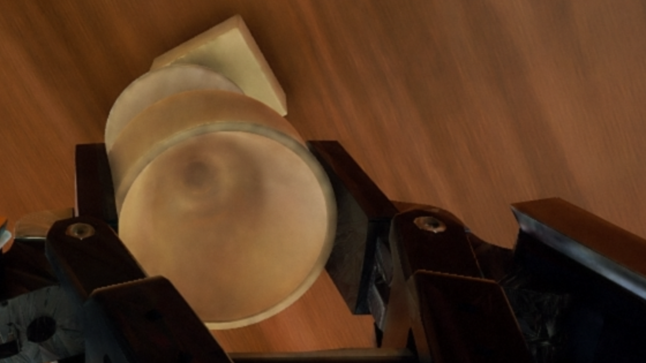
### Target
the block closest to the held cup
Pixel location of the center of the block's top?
(216, 95)

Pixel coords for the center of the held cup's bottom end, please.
(179, 135)

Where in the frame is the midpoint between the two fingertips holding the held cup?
(200, 176)

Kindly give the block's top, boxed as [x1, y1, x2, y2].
[144, 25, 289, 158]

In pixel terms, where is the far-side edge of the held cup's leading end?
(170, 204)

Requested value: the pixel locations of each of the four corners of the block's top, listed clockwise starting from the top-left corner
(144, 75), (237, 25), (289, 115), (196, 158)

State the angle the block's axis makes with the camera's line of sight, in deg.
21°

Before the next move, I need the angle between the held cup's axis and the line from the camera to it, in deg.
21°

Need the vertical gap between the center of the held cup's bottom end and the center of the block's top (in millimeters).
10.3 mm

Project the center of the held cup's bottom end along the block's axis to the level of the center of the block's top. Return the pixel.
(182, 121)

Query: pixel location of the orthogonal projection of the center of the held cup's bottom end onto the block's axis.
(214, 108)

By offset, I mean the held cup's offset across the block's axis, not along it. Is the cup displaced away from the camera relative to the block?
Yes

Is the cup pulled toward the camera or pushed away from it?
pushed

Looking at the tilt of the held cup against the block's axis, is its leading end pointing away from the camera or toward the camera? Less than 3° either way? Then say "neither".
away

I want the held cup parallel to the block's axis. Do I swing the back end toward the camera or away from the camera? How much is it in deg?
away, 7°

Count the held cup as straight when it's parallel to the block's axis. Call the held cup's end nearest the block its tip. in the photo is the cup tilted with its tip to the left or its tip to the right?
left

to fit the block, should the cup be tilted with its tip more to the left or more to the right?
right

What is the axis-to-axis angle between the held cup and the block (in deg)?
14°
